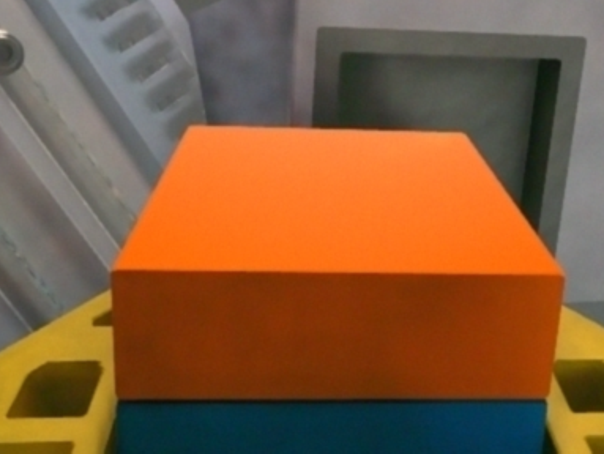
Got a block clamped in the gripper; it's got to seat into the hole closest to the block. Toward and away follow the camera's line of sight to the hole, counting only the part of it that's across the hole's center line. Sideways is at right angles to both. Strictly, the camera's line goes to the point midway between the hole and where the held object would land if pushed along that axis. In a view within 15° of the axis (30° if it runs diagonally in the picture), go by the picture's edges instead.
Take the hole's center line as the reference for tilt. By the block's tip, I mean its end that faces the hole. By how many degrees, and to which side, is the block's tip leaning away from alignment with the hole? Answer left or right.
4 degrees, right
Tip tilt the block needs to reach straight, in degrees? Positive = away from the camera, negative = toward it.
-2°
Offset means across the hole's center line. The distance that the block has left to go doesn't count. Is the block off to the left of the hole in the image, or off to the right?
It's off to the left.
